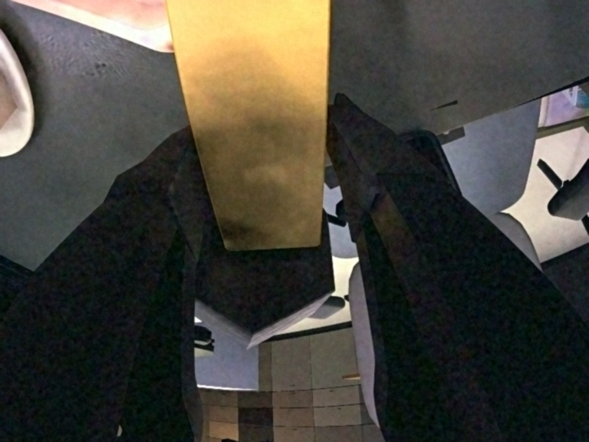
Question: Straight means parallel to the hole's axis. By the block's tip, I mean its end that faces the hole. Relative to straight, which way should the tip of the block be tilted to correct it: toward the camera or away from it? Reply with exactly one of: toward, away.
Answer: away

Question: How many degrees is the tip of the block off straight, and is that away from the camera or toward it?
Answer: 6°, toward the camera

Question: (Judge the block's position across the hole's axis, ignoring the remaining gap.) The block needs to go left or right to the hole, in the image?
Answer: Left

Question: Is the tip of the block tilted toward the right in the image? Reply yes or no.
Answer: yes

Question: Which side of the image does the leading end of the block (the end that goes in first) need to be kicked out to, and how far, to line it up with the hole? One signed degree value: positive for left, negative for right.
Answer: 15°

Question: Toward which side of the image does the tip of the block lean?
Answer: Right
